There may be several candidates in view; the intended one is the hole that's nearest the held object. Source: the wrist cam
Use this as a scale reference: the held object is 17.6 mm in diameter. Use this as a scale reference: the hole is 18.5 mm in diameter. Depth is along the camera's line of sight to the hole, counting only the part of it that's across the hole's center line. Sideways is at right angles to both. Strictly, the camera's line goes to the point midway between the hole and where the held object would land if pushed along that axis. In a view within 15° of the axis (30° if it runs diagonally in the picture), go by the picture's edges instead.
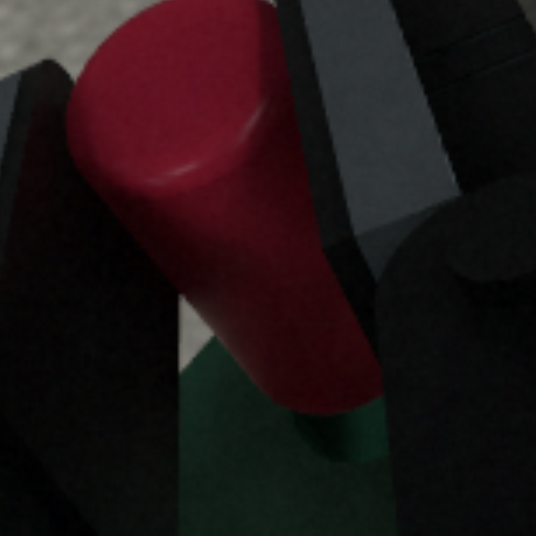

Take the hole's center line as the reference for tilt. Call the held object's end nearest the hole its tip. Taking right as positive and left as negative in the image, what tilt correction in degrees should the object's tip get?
5°

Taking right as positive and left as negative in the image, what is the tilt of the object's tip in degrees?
-5°

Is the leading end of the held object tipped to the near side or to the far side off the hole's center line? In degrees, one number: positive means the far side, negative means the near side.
14

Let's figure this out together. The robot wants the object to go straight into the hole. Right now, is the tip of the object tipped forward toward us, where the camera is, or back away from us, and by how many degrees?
Back away from us, 14 degrees.

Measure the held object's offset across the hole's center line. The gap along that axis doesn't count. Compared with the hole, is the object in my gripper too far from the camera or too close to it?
It's too far from the camera.
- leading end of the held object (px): (341, 331)
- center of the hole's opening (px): (379, 373)
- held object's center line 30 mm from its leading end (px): (199, 120)
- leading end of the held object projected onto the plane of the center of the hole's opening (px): (370, 364)
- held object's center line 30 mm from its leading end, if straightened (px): (134, 98)
